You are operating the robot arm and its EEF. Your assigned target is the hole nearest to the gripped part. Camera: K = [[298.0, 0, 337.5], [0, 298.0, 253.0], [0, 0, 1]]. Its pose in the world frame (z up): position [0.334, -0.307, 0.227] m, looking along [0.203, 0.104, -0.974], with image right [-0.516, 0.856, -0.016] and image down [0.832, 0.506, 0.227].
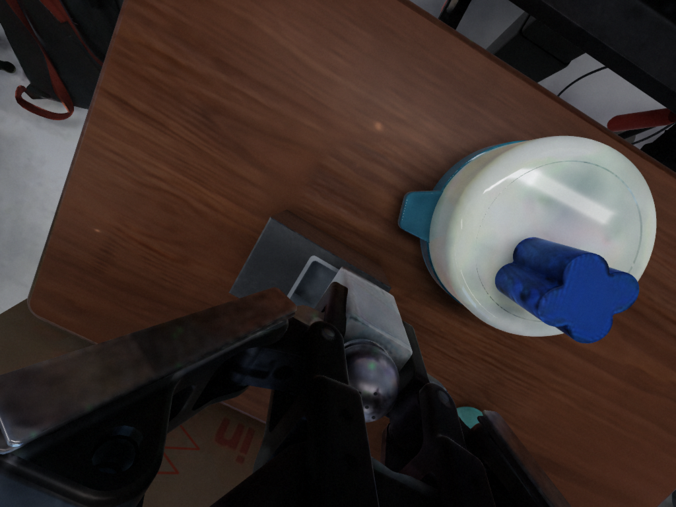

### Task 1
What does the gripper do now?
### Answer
Shift the gripped part 16.1 mm left and 4.8 mm farther from the camera. Then guide it straight in.

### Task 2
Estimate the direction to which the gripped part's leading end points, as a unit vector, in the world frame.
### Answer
[0.02, -0.02, -1.00]

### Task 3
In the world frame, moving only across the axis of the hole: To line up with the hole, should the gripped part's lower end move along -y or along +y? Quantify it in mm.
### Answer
11.8 mm -y

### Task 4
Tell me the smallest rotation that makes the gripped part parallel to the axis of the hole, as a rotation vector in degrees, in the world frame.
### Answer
[1, 1, 0]

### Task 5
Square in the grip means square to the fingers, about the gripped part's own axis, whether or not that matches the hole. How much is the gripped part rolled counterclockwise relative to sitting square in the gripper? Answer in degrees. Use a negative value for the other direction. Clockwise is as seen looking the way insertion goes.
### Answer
-1

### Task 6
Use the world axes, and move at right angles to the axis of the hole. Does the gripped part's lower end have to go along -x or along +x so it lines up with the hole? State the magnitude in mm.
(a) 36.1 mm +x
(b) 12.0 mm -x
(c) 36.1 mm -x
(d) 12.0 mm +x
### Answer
d

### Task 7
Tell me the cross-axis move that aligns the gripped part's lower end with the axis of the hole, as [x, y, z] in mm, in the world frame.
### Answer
[12.0, -11.8, 0.0]
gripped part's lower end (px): (352, 305)
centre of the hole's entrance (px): (324, 300)
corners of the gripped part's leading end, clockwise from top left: (342, 264), (395, 296), (360, 344), (309, 314)
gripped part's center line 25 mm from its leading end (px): (354, 325)
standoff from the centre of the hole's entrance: 17.5 mm
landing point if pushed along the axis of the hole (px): (351, 294)
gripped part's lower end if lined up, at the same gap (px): (323, 312)
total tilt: 2°
